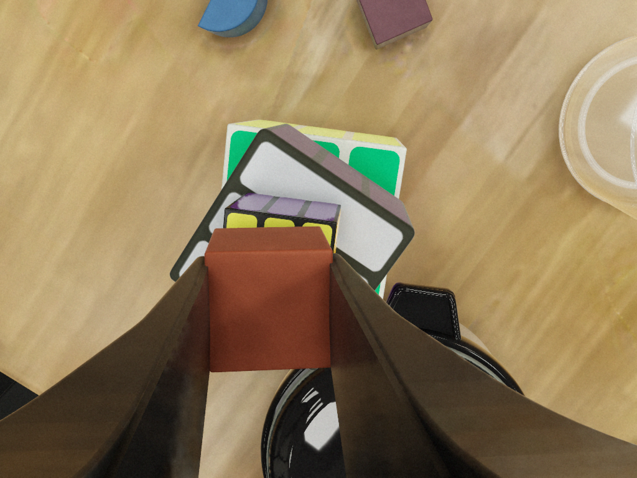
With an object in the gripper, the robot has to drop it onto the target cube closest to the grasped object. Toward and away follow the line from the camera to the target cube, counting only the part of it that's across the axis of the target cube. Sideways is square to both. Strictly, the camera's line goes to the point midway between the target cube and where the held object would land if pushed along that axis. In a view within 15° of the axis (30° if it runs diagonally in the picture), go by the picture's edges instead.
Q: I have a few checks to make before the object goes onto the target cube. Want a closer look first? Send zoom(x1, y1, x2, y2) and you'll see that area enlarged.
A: zoom(150, 180, 350, 380)
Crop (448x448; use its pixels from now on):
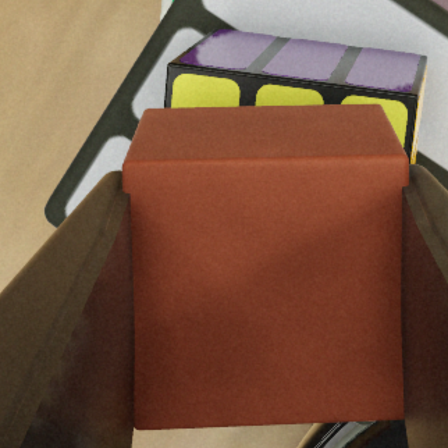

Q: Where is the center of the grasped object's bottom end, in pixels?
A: [266, 220]

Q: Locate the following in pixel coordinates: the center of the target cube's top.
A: [279, 201]

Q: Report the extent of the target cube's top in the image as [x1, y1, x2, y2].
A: [145, 61, 419, 336]

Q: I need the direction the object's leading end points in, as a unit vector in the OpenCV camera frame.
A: [-0.09, -0.21, 0.97]

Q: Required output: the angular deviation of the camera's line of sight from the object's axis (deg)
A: 16

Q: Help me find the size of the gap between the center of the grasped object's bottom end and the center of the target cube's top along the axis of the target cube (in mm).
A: 7.0

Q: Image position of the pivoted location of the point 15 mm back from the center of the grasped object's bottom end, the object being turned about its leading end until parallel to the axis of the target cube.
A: [242, 262]

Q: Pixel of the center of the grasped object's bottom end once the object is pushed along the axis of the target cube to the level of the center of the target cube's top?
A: [275, 203]

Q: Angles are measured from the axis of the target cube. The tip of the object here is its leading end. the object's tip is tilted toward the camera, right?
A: no

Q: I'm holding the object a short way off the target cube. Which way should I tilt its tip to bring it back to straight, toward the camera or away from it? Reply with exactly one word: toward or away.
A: toward

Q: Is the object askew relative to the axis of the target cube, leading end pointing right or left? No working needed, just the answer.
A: Left

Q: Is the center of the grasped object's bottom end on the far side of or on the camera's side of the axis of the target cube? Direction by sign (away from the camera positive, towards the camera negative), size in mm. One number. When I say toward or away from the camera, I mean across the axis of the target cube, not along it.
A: 0.4

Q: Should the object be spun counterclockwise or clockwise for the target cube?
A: Clockwise

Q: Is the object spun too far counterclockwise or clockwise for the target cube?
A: Counterclockwise

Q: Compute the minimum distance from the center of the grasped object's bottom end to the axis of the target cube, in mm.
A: 0.5
